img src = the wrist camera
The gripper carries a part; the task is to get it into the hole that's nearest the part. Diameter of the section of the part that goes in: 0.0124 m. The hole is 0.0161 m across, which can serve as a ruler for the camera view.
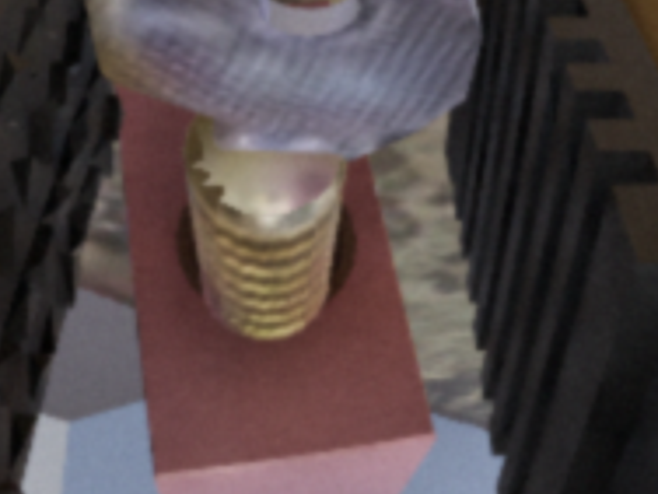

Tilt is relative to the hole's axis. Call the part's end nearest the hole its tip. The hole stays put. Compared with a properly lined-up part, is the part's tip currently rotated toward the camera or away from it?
The tip is rotated 3° away from the camera.

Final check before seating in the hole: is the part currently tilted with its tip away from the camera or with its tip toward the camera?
It is tilted with its tip 3° away from the camera.

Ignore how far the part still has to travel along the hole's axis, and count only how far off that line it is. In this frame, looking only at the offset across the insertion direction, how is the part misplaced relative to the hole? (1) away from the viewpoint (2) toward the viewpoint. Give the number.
2
